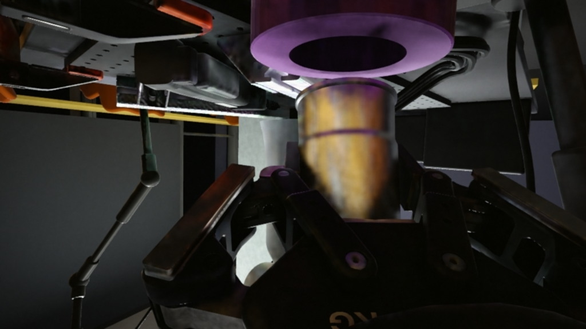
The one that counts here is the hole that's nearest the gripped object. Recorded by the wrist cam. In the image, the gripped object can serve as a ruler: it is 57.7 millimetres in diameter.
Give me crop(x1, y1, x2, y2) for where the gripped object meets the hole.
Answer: crop(180, 0, 460, 280)
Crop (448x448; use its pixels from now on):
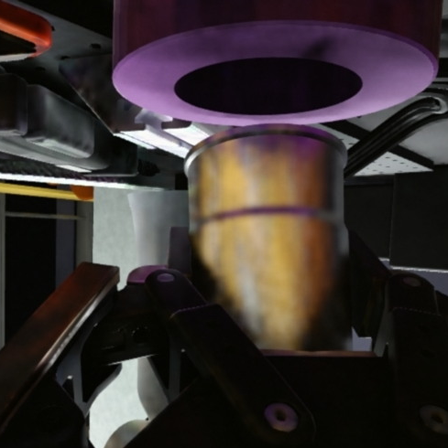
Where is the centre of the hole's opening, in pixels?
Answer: (264, 92)
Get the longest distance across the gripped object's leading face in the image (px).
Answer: 164 px
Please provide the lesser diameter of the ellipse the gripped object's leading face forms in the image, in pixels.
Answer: 69 px
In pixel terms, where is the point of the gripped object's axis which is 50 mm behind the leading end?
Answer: (266, 300)
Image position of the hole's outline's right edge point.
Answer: (360, 90)
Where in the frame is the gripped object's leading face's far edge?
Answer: (262, 193)
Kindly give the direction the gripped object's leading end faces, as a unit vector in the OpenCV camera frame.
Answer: [0.02, -0.98, 0.22]
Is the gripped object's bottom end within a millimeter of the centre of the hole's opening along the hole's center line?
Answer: No
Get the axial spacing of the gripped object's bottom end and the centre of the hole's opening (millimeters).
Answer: 20.3 mm
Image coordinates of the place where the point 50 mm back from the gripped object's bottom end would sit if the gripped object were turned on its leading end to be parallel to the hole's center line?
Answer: (257, 299)
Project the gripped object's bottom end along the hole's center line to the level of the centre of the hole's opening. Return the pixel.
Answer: (265, 107)
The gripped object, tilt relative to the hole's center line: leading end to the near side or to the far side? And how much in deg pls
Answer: Far side, 16°
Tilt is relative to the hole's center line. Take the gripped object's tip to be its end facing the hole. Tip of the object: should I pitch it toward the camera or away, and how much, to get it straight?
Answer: Toward, 16°
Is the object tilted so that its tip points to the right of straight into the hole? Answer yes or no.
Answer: no
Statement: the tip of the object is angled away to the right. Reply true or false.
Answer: false
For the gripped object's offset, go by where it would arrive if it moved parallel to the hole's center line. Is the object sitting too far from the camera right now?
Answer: Yes
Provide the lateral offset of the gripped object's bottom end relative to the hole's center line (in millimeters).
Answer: 18.1 mm
